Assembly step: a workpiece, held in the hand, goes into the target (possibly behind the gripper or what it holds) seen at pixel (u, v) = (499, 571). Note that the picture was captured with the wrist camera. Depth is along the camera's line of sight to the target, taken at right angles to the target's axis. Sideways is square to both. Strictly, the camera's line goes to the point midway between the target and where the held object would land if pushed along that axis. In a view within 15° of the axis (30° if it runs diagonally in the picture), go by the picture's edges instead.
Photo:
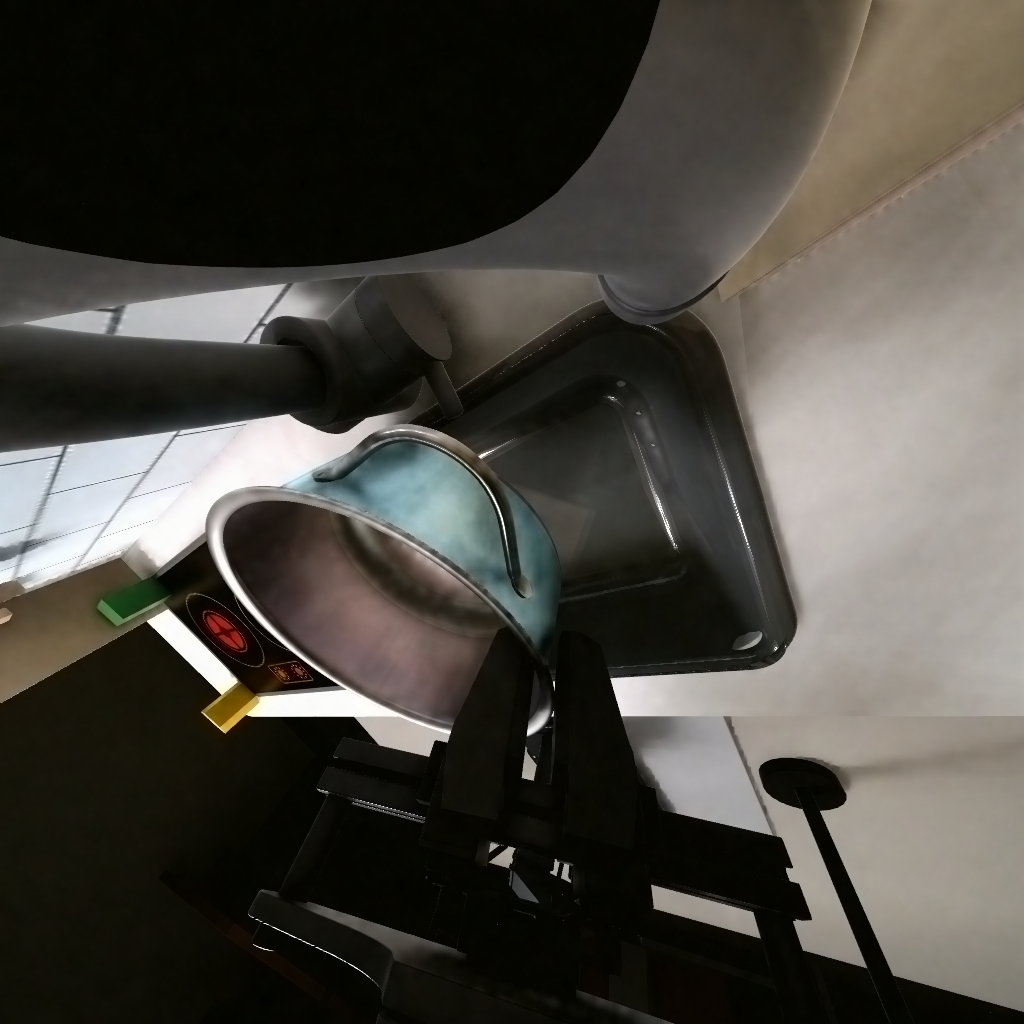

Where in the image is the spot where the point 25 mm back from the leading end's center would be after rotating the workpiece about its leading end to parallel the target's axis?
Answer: (416, 578)

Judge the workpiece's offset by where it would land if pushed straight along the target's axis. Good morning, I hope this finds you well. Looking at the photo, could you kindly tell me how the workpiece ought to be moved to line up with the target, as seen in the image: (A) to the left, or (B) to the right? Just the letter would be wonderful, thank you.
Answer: B

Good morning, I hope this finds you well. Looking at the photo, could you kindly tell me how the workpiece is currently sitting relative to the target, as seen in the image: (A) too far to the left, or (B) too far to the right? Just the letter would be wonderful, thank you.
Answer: A

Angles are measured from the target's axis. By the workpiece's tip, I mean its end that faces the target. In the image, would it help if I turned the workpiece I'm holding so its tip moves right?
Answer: Yes

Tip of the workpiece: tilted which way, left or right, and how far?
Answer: 4.8° to the left

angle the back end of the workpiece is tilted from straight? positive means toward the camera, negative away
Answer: -7.5°

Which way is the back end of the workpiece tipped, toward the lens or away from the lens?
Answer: Away from the lens

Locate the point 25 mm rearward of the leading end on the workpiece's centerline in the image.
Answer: (418, 585)

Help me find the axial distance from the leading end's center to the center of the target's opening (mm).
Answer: 22.3 mm

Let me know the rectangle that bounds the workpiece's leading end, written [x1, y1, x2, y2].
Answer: [358, 450, 546, 613]

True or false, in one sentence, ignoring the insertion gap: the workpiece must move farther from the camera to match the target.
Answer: True, it must move farther from the camera.

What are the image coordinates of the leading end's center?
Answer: (447, 545)

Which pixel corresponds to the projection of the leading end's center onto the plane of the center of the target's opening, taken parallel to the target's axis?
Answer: (467, 523)
